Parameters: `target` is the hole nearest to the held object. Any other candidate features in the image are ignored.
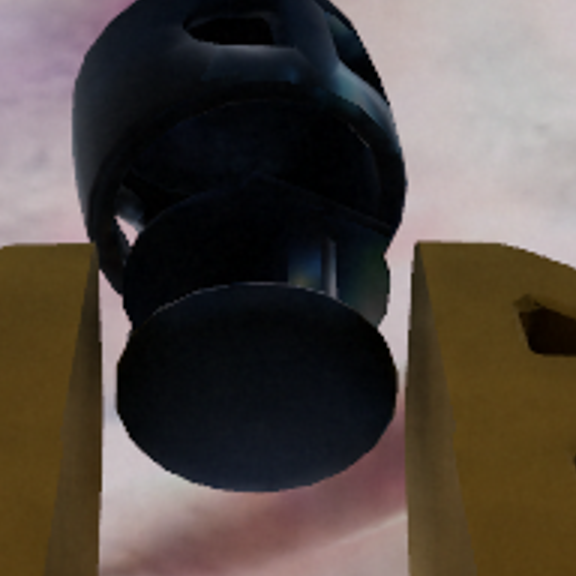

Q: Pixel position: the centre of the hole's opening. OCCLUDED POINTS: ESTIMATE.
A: (250, 214)
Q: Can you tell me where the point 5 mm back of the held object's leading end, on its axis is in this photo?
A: (256, 359)
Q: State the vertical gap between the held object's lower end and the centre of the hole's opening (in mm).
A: 1.7
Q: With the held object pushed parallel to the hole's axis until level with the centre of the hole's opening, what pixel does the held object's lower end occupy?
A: (250, 255)
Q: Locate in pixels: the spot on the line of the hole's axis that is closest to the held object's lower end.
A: (255, 237)
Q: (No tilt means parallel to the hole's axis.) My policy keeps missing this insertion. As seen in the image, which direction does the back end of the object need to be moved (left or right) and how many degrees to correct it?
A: Right, 10 degrees
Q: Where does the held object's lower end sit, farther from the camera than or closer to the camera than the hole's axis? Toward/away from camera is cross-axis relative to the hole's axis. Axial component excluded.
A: Farther
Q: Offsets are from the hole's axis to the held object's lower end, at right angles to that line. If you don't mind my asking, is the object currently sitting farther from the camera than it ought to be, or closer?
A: farther
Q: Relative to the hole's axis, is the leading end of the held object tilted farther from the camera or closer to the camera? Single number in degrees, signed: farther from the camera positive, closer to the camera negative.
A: -4
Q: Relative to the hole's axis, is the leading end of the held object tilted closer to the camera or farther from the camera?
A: Closer
